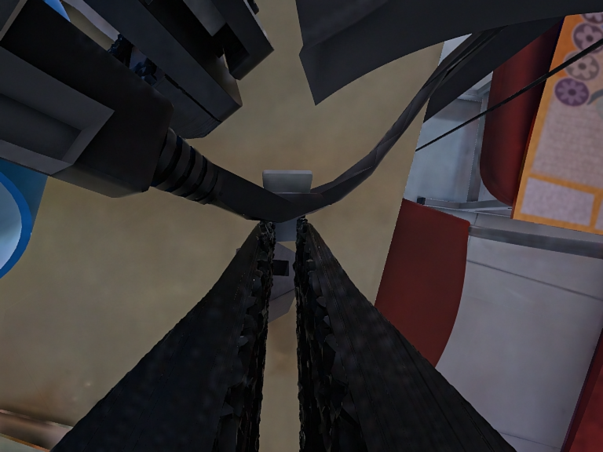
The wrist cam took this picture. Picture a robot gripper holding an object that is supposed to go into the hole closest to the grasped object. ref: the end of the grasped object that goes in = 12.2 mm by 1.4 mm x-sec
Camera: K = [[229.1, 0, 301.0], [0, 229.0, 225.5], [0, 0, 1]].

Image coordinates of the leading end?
[284, 240]
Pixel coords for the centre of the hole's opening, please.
[267, 266]
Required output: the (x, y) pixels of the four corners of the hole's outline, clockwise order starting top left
[245, 257], [289, 260], [289, 276], [243, 273]
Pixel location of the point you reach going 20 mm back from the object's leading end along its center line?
[286, 202]
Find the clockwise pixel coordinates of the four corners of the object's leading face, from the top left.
[267, 239], [300, 237], [300, 241], [267, 242]
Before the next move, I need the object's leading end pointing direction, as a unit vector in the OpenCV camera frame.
[-0.10, 0.58, 0.81]
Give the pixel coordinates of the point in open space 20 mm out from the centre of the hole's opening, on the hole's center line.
[272, 237]
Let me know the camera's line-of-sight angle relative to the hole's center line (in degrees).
31
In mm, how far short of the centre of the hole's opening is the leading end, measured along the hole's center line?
18.6 mm
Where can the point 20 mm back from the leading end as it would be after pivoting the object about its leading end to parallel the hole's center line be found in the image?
[294, 198]
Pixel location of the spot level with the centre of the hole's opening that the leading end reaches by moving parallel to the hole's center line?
[277, 267]
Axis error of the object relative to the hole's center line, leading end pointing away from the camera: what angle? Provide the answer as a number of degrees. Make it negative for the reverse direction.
6
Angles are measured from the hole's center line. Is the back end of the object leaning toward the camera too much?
Yes
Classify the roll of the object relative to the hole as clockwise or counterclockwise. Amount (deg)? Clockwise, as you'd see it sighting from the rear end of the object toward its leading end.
5° counterclockwise
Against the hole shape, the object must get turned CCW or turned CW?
CW
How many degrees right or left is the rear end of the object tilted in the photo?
6° left.
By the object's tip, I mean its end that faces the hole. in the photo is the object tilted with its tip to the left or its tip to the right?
right
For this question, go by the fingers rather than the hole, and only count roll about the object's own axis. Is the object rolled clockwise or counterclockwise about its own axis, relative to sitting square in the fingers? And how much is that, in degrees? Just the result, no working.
5° counterclockwise
